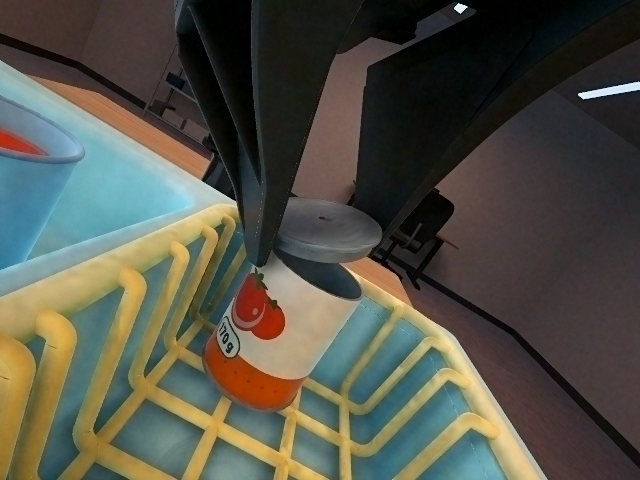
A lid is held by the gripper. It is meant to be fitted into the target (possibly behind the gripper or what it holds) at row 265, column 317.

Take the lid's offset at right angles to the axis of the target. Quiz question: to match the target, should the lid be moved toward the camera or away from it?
Away from it
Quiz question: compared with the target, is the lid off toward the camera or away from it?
Toward it
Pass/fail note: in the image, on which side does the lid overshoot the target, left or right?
Left
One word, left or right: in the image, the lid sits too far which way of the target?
left
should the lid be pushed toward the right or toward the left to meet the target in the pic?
toward the right
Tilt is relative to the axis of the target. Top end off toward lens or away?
toward
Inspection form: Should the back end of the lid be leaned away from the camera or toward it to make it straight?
The back end should be leaned 14° away from the camera.
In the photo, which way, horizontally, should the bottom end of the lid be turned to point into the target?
Left
